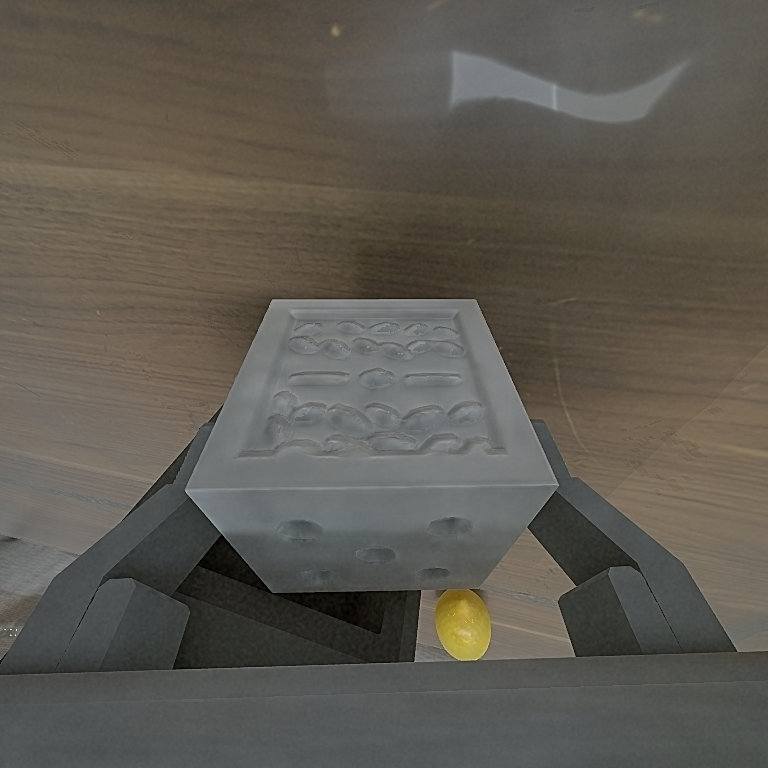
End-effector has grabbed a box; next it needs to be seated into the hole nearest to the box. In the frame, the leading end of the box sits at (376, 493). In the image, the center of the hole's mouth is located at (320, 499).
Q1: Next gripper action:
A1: Swing the box's rear end 23° to the right, pivoting on its leading end. Turn it 14° clockwise, as seen from its rear end. Shift the box 14 mm to the left and 2 mm toward the top of the picture. Then guide it straight in.

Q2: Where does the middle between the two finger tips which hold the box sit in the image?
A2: (375, 430)

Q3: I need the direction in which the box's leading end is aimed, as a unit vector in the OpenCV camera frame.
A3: [-0.01, 0.72, 0.69]

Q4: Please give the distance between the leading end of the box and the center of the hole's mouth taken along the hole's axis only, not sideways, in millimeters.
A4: 15

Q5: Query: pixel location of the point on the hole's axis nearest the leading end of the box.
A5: (334, 478)

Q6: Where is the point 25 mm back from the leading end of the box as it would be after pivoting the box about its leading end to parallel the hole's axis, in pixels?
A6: (412, 452)

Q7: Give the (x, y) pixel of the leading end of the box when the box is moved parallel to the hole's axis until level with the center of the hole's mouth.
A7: (358, 513)
